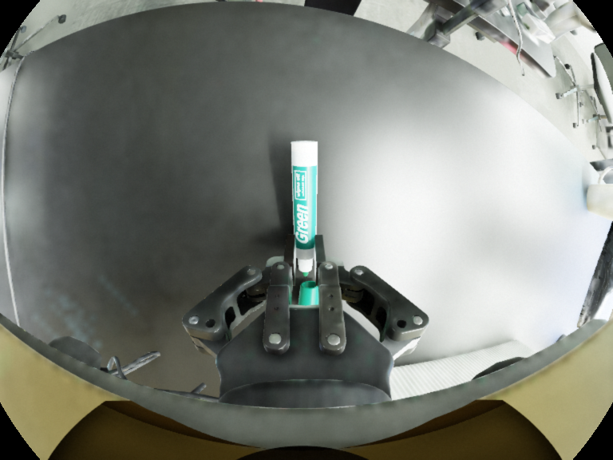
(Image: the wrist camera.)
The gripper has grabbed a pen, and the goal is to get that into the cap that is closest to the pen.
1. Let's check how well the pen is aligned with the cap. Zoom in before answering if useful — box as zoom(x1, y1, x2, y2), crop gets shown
zoom(260, 220, 360, 320)
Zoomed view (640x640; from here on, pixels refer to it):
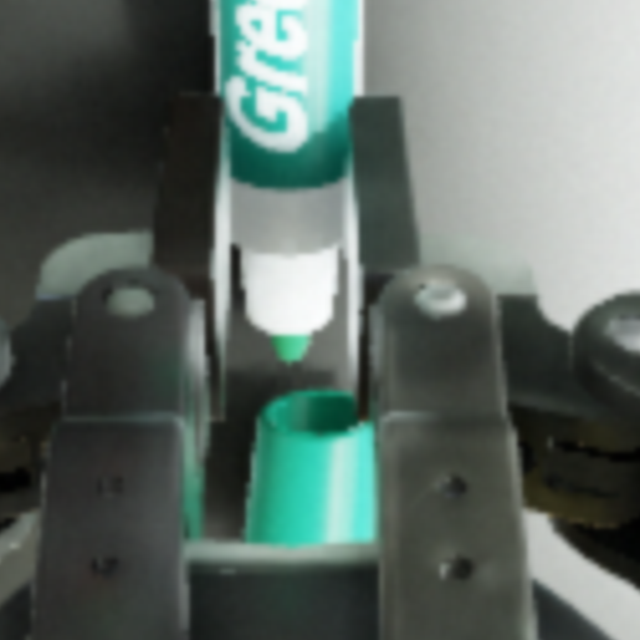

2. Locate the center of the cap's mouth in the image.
(319,413)

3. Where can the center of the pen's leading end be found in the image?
(290,356)

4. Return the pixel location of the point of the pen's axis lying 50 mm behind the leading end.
(286,15)

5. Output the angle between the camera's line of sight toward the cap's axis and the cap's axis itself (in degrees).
65°

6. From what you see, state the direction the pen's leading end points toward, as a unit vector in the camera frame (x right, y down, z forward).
[0.01, 0.91, 0.41]

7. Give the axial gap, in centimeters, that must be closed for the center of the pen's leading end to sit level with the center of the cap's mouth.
0.7 cm

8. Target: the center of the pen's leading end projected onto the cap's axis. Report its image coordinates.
(319,366)

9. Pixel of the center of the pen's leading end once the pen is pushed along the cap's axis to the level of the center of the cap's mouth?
(289,403)

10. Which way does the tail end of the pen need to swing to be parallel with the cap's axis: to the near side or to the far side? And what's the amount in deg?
far side, 12°

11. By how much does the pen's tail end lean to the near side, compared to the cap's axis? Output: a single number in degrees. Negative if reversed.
12

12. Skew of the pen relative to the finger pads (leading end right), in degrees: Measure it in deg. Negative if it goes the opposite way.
0

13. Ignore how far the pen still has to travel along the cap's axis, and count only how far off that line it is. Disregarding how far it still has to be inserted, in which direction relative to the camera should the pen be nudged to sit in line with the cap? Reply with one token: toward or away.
toward
